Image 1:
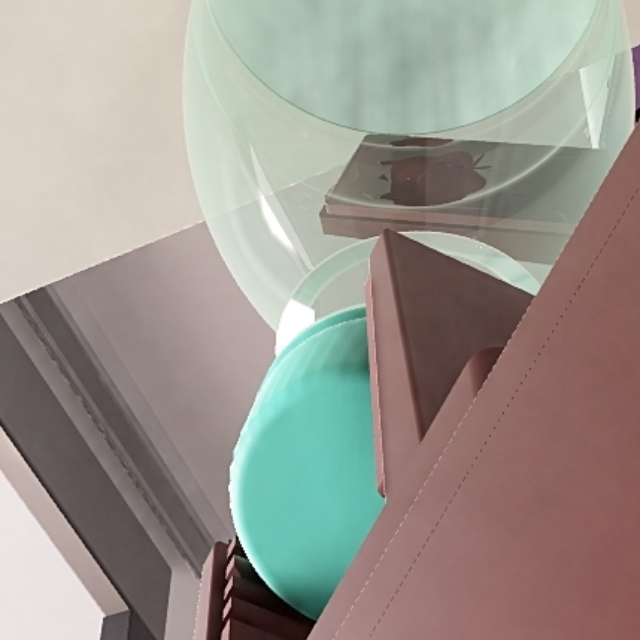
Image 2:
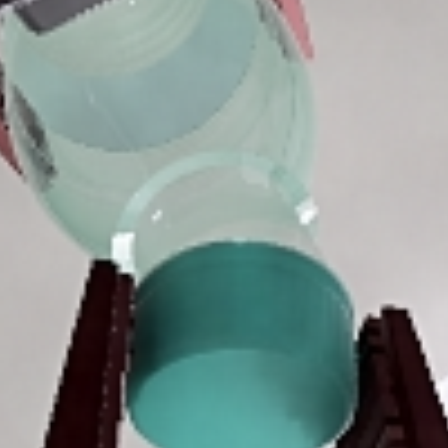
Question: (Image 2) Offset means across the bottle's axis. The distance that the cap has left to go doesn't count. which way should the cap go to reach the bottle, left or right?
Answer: right
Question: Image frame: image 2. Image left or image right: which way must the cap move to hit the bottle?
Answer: Image right
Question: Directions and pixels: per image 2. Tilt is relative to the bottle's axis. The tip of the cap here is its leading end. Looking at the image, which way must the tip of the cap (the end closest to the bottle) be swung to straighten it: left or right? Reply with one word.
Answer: left
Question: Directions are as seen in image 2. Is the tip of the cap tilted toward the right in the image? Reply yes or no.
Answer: yes
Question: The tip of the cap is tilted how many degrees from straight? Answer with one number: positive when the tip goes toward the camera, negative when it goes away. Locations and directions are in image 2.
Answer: +8°
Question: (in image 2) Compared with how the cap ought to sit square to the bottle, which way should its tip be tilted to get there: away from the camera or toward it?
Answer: Away from the camera
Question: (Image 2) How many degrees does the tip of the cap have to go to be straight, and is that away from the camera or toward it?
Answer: 8°, away from the camera
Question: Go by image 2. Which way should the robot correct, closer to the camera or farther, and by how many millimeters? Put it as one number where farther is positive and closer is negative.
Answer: -2 mm
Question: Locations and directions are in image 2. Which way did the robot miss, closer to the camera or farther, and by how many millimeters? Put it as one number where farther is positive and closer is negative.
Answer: +2 mm
